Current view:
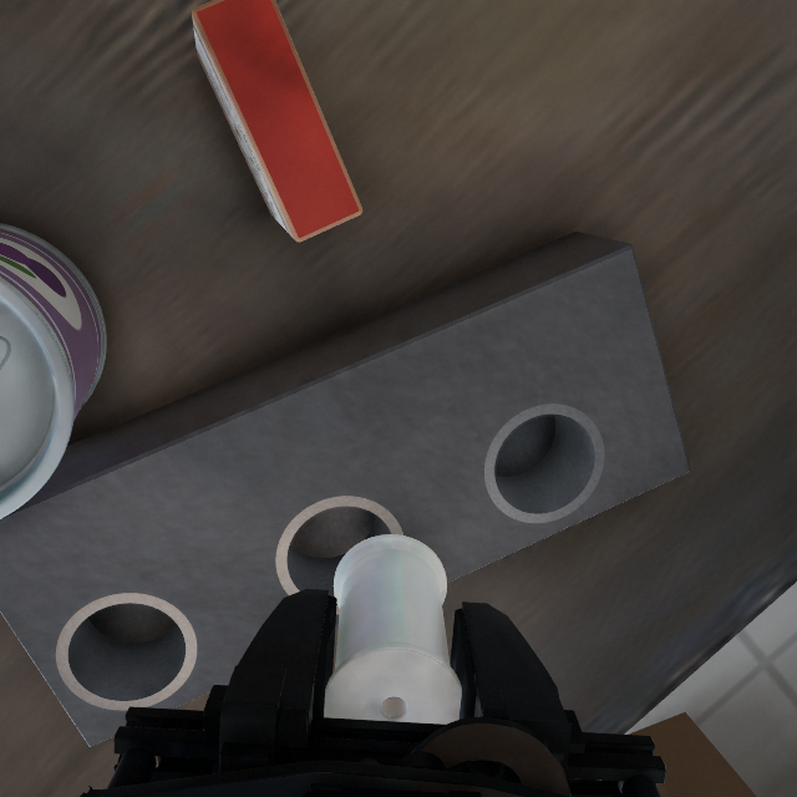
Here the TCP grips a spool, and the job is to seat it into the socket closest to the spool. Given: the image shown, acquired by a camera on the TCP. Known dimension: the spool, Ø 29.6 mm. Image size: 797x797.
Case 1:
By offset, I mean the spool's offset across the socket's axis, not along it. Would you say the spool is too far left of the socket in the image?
No
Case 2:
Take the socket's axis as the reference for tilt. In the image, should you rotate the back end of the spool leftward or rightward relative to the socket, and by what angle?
Rightward, 11°
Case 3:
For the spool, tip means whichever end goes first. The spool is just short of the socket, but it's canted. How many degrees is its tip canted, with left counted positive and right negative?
-11°
